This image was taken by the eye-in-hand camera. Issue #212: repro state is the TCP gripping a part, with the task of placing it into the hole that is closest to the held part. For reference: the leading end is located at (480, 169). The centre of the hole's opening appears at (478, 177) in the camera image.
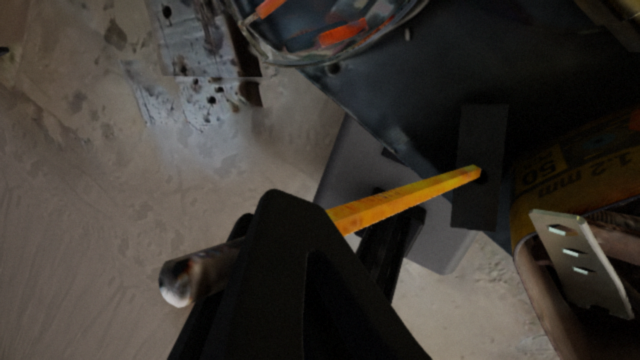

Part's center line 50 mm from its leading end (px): (454, 178)
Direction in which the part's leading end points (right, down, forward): [0.56, -0.11, 0.82]

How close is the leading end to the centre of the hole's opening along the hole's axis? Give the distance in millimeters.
Can't tell exactly from nearly end-on: roughly 0 to 23 mm. A side view would help.
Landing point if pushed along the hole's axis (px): (480, 169)

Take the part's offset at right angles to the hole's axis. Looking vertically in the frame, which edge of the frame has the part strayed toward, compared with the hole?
The top edge

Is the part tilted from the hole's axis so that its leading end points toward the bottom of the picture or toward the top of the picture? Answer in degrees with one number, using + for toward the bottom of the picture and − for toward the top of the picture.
-3.2

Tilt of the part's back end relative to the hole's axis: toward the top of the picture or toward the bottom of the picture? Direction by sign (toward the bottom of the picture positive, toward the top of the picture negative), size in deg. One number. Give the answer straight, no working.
3.2
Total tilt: 12.8 degrees
